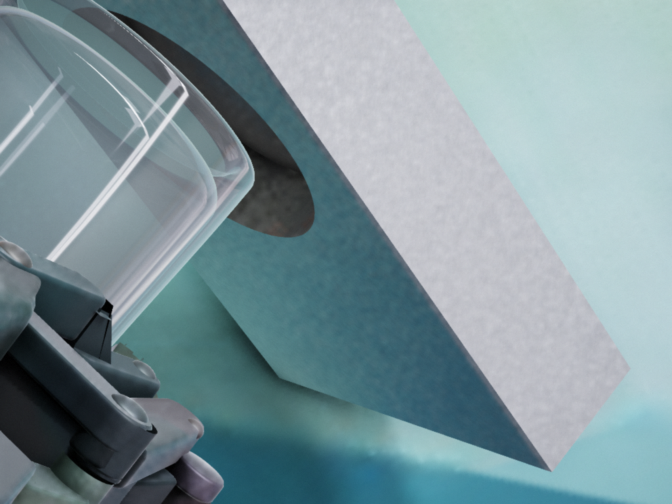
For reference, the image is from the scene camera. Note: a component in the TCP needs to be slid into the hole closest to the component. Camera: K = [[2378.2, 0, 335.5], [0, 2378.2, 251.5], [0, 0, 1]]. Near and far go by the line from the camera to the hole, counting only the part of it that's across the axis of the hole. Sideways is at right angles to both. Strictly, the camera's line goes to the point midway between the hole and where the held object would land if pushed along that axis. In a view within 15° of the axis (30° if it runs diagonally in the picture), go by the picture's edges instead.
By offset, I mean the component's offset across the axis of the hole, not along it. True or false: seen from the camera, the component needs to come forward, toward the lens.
False

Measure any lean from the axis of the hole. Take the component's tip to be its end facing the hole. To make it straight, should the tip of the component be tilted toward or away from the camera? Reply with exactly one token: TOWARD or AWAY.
AWAY

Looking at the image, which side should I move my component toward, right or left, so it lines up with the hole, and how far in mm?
Right, 16.3 mm

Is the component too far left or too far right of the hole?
left

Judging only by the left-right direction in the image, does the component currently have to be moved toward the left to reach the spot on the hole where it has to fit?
No
